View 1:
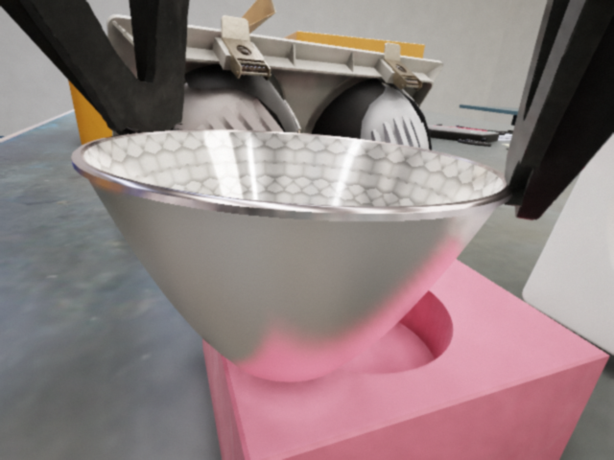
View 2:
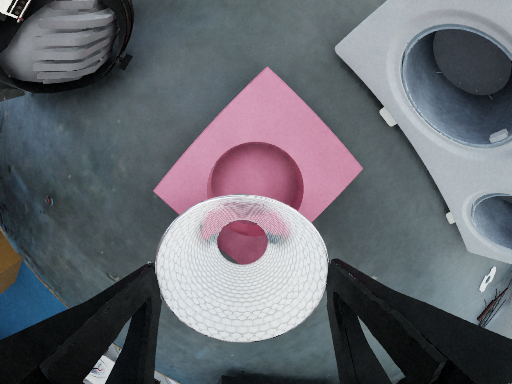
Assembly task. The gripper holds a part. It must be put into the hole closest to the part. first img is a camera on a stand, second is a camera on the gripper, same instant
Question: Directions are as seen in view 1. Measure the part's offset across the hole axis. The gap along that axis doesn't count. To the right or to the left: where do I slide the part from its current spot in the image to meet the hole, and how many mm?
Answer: To the right, 16.6 mm

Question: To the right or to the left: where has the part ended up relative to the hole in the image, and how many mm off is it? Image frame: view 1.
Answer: To the left, 16.6 mm

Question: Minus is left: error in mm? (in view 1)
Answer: -16.6 mm

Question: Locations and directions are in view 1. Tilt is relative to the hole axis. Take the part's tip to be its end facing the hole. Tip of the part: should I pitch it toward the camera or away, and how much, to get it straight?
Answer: Away, 2°

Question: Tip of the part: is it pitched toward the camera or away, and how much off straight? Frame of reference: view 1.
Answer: Toward, 2°

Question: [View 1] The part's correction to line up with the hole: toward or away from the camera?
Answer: Away
